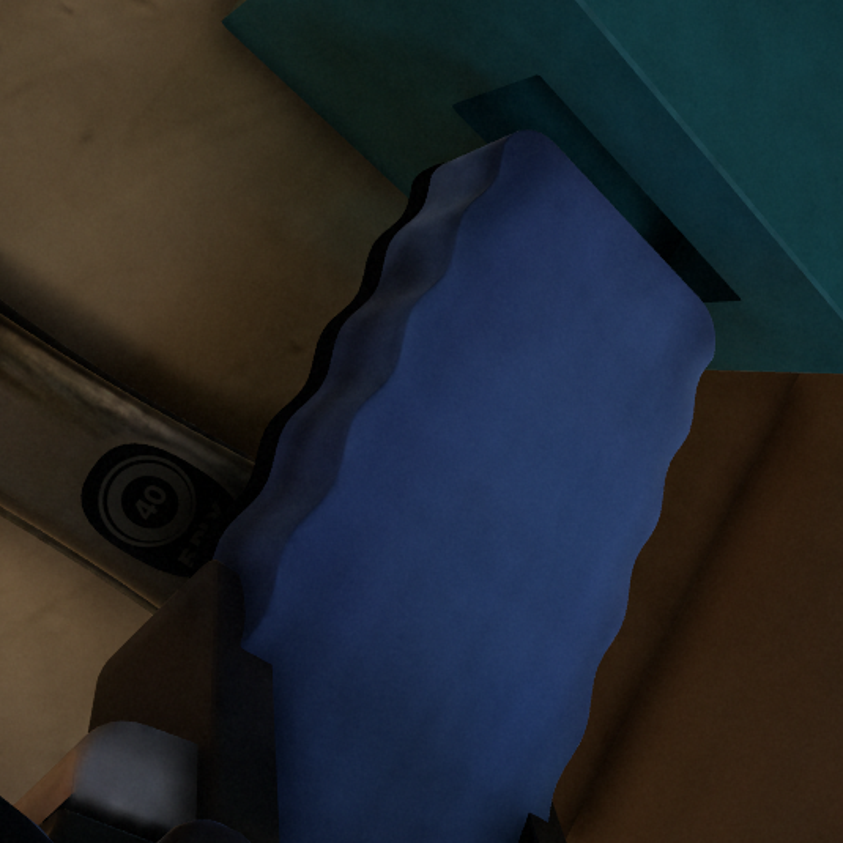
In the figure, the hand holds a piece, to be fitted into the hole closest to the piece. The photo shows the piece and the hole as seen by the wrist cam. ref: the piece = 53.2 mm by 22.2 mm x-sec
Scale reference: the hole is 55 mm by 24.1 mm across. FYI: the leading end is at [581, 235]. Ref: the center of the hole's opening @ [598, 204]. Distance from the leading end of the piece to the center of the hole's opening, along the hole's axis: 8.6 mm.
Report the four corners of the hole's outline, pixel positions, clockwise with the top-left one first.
[450, 105], [536, 72], [742, 300], [645, 305]
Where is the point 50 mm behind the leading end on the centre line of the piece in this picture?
[459, 502]
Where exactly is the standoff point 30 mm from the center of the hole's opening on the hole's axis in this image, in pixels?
[513, 347]
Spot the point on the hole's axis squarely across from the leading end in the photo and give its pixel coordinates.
[575, 243]
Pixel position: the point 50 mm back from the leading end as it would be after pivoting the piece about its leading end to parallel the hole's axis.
[425, 497]
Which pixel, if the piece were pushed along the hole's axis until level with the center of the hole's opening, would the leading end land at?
[605, 195]
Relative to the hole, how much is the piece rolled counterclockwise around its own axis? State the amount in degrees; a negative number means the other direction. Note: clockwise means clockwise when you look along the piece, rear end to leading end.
0
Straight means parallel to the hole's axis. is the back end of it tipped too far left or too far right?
right
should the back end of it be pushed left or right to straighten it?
left
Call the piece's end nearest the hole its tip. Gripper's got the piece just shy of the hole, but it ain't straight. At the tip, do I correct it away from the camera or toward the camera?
Toward
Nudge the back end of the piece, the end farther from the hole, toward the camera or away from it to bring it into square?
Away from it
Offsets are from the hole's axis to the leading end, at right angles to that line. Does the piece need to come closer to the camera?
No.
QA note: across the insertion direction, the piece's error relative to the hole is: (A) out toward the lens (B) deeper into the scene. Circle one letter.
A
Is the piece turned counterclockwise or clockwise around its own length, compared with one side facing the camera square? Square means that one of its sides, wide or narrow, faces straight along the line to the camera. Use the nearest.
clockwise
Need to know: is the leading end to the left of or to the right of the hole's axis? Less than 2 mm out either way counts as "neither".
neither
